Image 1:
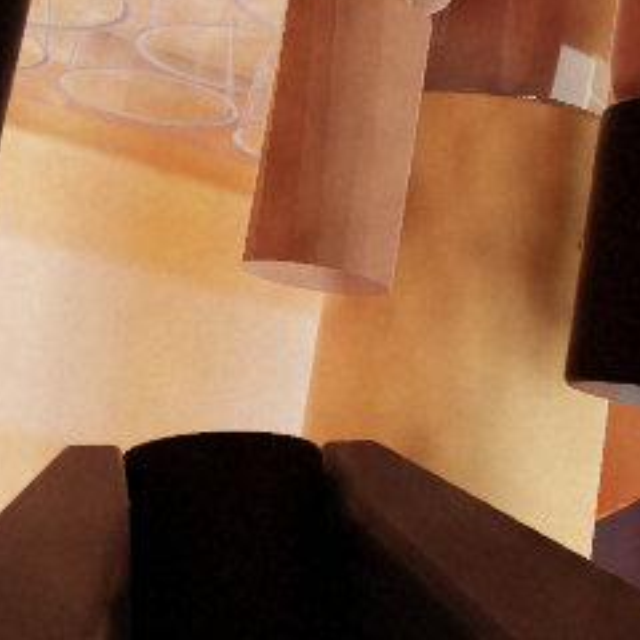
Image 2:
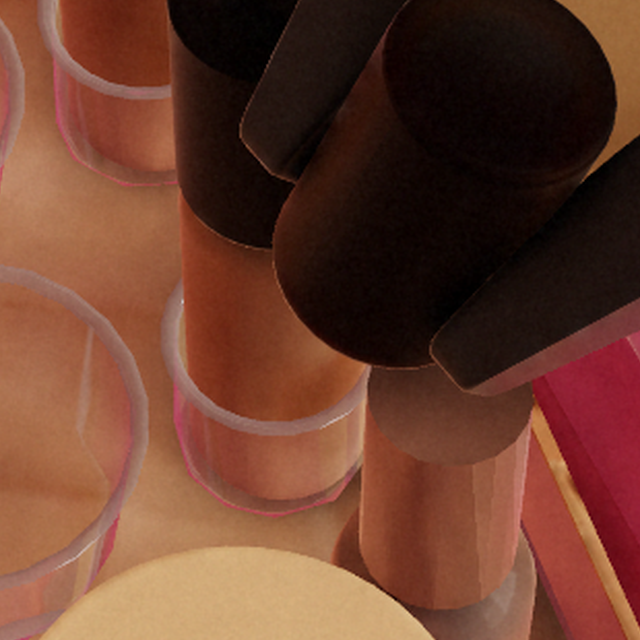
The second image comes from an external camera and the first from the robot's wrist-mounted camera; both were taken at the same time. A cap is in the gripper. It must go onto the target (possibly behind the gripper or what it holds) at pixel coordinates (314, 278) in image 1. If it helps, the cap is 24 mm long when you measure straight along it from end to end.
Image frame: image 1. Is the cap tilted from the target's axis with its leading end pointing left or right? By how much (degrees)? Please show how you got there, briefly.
Leading end at (220,451)
10 mm back along its center line: (228,594)
If it were straight, that would be at (196,593)
The difference has a component of 31.9 px right
At about 14.36 px/mm, that's 31.9 / 14.36 = 2.2 mm
Its back end leans asin(2.2 / 10) = 13° that way, so its leading end points left
Final answer: Left, 13 degrees
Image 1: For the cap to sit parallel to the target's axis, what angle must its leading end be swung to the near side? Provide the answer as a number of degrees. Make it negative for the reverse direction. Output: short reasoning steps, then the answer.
If it were straight, the cap would be seen about 88° from end-on
It's seen about 78° from end-on
Its back end leans 88 - 78 = 10° to the near side, so its leading end points to the far side
Final answer: +10
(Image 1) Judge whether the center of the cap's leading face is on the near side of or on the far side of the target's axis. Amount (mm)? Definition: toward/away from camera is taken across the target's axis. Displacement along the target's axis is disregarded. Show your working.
Image 1: leading end at (220,451), target at (314,278)
Image 2: leading end at (379,270), target at (450,392)
Let g be the gap along the axis, d the offset away from image 1's camera, and s the offset to the right in image 1
s ≈ -4.6 mm
In image 1 it looks 13.4 mm out along the axis: 0.99 g + 0.17 d = 13.4
In image 2 it looks 7.3 mm out along the axis: 0.5 g - 0.7 d - 0.51 s = 7.3
Solving: g = 13.1 mm, d = 2.3 mm
Final answer: Far side, 2.3 mm
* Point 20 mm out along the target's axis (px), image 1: (268,560)
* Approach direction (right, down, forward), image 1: [0.19, -0.96, 0.22]
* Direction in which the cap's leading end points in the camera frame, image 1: [-0.02, -0.92, 0.40]
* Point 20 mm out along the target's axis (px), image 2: (463,231)
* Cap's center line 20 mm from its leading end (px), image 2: (480,111)
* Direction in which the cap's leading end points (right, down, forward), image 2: [-0.23, 0.56, 0.79]
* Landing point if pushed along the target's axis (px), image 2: (373,374)
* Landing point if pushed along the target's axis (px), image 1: (251,273)
